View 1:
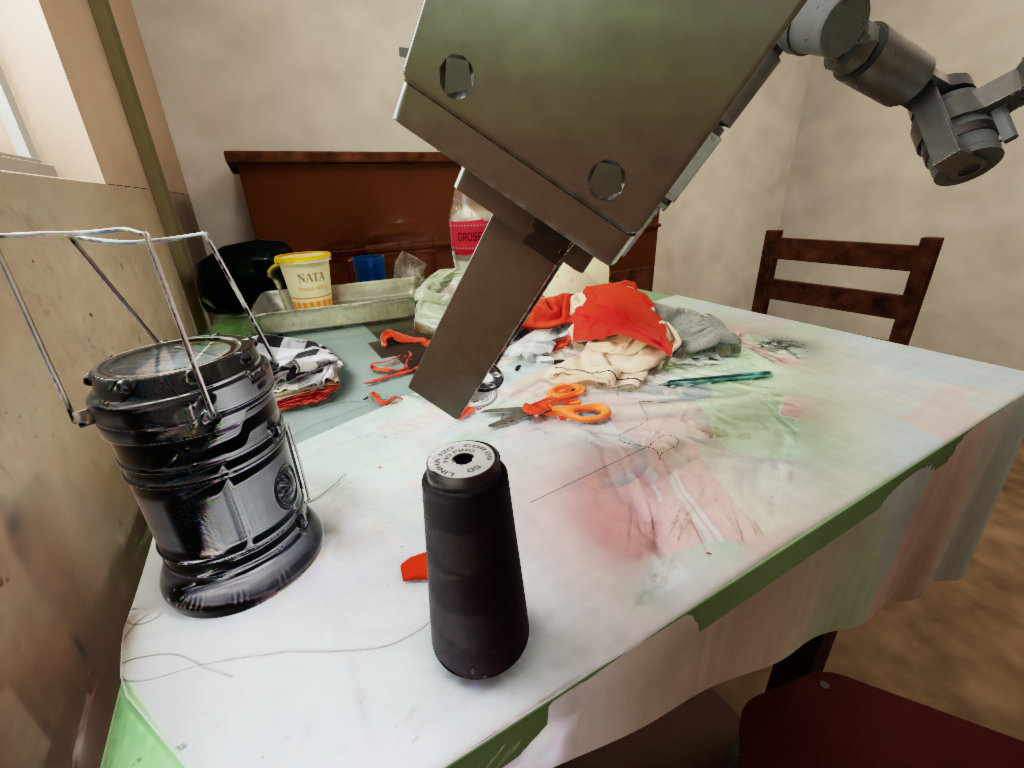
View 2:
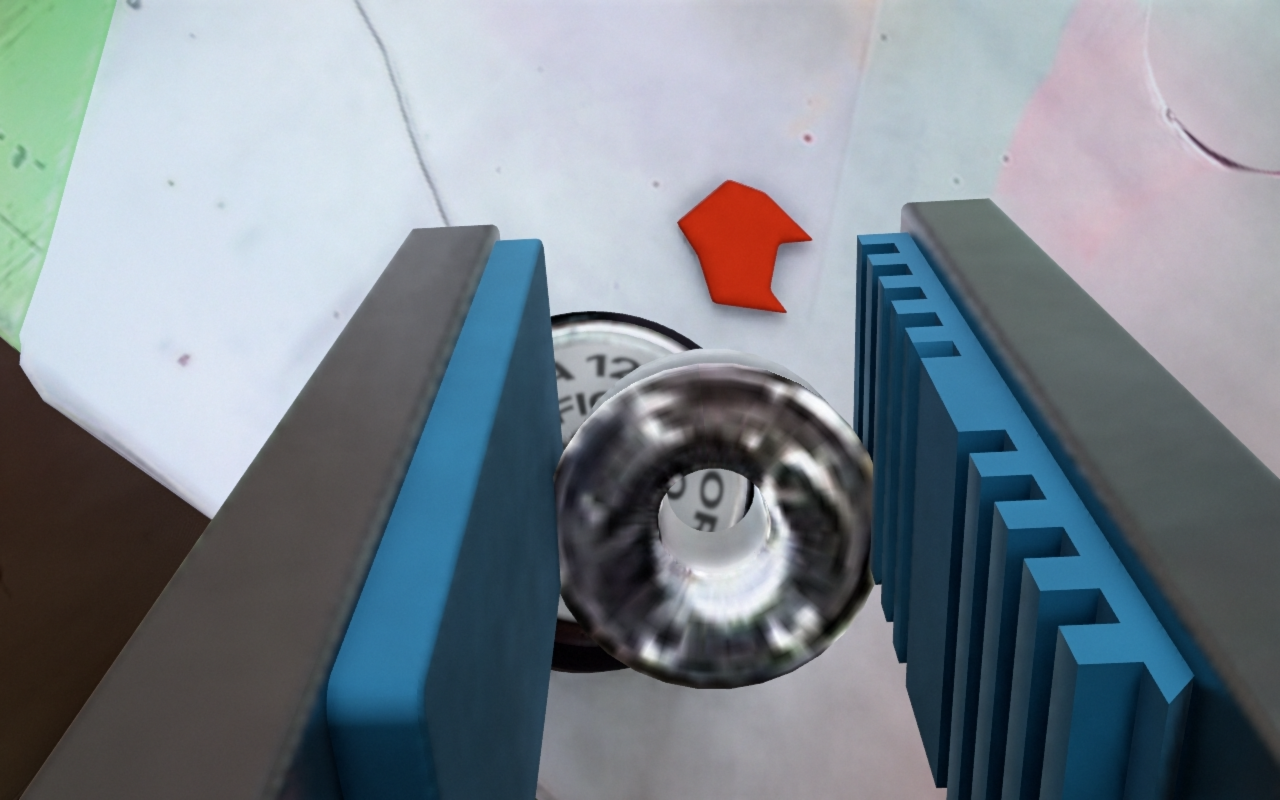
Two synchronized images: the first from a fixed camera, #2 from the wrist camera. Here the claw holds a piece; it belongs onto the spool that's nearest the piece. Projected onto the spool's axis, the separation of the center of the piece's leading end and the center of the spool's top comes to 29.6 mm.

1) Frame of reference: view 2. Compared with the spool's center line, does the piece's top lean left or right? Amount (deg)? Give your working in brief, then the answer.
Bottom at (710, 490)
10 mm back along its center line: (714, 533)
If it were straight, that would be at (730, 478)
The difference has a component of 14.8 px left
At about 15.42 px/mm, that's 14.8 / 15.42 = 1.0 mm
Its top leans asin(1.0 / 10) = 6° that way, so its bottom points right
Answer: Left, 6°

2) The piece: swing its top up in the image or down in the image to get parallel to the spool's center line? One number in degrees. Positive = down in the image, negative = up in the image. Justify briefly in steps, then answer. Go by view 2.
Bottom at (710, 490)
10 mm back along its center line: (714, 533)
If it were straight, that would be at (730, 478)
The difference has a component of 54.0 px down in the image
At about 15.57 px/mm, that's 54.0 / 15.57 = 3.5 mm
Its top leans asin(3.5 / 10) = 20° that way, so its bottom points up in the image
Answer: -20

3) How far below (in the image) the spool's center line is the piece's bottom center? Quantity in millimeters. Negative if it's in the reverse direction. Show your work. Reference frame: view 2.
Bottom at (710, 490), spool at (596, 479)
Gap along the axis ≈ 29.6 mm
Pushed straight on, it lands at (671, 512)
Its miss has a component of 32.5 px down in the image
Scale that way ≈ 10.34 px/mm
Offset = 32.5 / 10.34 = 3.1 mm
Answer: 3.1

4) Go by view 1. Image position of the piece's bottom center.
(472, 390)

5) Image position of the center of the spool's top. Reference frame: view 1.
(463, 459)

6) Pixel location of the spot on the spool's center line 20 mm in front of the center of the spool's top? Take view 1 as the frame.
(459, 418)

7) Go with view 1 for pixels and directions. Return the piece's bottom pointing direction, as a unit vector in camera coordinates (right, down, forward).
[-0.26, 0.78, 0.57]

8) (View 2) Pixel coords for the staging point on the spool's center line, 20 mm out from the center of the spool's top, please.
(605, 459)

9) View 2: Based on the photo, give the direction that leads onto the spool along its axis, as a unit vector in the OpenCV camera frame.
[-0.07, 0.15, 0.99]

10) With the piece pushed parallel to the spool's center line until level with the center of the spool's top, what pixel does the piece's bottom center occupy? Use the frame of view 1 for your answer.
(477, 451)

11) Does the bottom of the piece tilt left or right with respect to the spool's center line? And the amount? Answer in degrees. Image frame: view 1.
Left, 15°

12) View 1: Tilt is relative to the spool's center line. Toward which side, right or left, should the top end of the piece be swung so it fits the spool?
left
